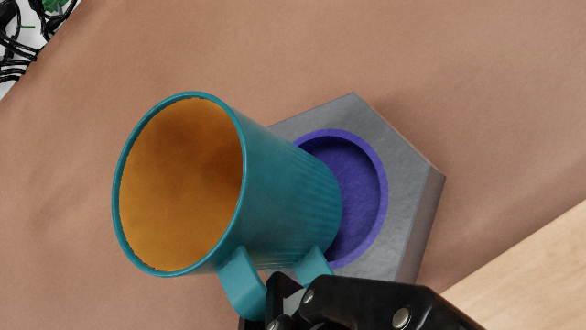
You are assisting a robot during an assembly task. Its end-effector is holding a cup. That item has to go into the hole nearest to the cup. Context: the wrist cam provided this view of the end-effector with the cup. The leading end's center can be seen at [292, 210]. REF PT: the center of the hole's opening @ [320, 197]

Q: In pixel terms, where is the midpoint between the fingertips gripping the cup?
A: [278, 305]

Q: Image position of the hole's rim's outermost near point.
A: [378, 213]

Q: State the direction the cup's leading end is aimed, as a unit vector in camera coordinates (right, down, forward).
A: [0.53, 0.21, 0.82]

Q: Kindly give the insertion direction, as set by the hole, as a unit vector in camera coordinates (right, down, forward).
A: [0.53, 0.22, 0.82]

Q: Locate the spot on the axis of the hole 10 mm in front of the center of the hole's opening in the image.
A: [311, 194]

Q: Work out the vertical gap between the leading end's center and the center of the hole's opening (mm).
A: 0.2

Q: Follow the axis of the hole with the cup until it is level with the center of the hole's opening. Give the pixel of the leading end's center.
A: [292, 210]

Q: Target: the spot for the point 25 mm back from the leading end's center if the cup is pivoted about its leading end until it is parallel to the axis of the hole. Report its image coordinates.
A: [268, 203]

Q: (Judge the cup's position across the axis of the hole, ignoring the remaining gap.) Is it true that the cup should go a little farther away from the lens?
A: No

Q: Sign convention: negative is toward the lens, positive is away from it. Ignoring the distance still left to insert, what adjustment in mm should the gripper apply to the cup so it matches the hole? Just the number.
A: -16.3

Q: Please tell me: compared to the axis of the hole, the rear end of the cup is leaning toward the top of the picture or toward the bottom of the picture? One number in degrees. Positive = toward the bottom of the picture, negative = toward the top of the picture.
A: 0

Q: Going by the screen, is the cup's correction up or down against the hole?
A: The correction is up on the screen.

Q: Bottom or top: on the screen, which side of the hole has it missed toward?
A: bottom
